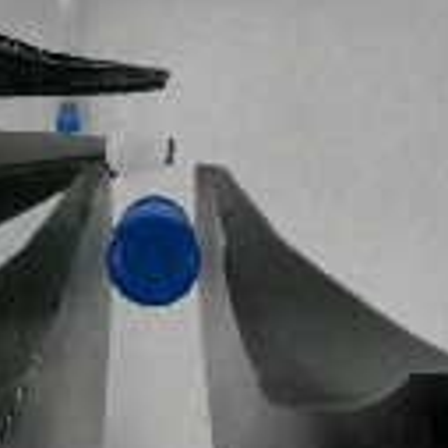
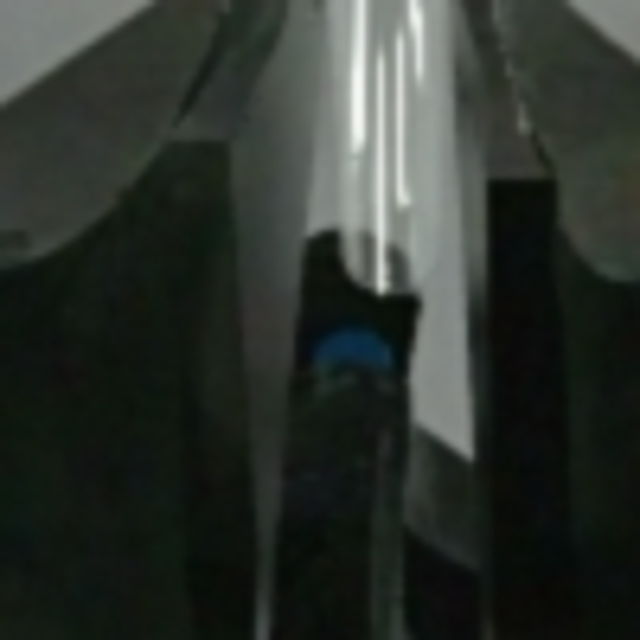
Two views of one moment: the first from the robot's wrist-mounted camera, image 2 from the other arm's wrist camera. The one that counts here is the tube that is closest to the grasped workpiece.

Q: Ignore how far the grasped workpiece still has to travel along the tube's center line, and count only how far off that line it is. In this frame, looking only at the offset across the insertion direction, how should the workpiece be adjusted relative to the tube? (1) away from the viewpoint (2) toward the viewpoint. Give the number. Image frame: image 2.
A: 2

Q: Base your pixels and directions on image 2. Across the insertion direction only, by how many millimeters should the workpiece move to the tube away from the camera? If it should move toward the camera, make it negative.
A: -4 mm

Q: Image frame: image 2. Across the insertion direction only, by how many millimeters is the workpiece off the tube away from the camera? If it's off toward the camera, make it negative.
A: +4 mm

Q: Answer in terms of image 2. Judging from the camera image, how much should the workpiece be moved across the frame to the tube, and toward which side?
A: 6 mm toward the right
